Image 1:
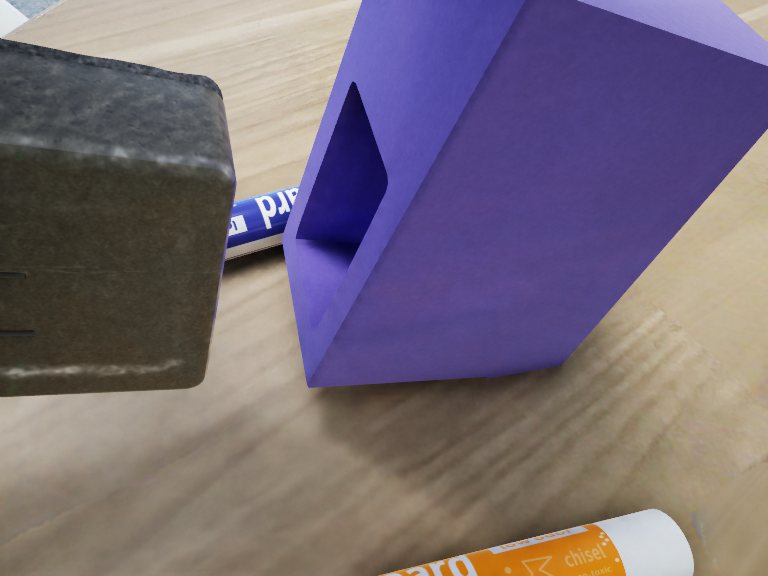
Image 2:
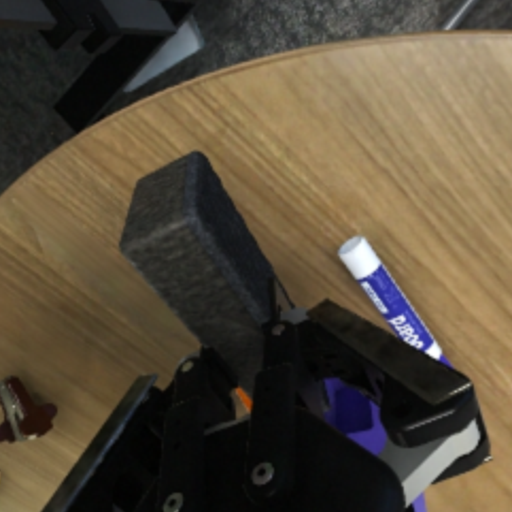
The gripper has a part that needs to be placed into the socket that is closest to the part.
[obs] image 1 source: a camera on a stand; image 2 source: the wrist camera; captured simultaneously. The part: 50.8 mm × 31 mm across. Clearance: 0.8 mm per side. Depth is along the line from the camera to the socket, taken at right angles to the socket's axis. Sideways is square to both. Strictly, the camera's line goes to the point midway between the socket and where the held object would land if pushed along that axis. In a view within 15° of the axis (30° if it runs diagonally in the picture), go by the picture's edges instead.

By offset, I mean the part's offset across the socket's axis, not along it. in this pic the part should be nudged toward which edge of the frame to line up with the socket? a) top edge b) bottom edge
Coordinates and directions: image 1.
a
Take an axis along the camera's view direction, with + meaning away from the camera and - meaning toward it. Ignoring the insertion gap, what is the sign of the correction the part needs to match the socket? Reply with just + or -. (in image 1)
+
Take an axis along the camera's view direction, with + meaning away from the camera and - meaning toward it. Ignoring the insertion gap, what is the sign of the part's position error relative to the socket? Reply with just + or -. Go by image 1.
-
